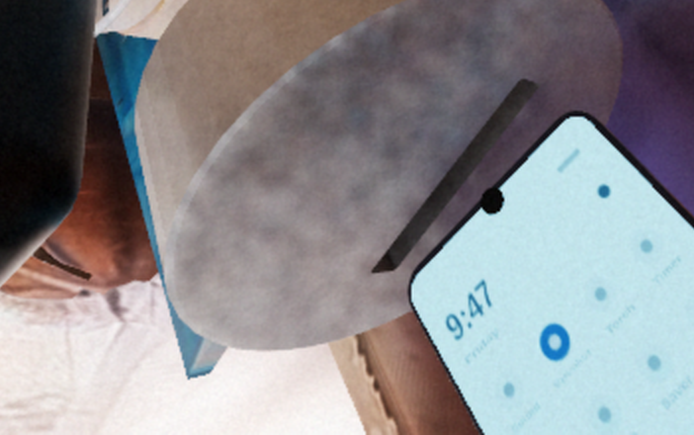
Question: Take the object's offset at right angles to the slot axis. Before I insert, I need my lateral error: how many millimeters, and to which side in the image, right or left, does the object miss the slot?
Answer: 6 mm, right
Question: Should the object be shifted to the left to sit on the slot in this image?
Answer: Yes
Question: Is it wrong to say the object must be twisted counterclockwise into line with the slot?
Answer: No
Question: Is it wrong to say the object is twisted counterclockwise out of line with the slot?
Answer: Yes
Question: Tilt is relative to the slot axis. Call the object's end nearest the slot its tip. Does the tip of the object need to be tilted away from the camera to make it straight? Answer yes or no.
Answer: yes
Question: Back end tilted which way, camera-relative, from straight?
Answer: Away from the camera.
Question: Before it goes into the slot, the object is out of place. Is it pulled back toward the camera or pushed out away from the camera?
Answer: Pushed out
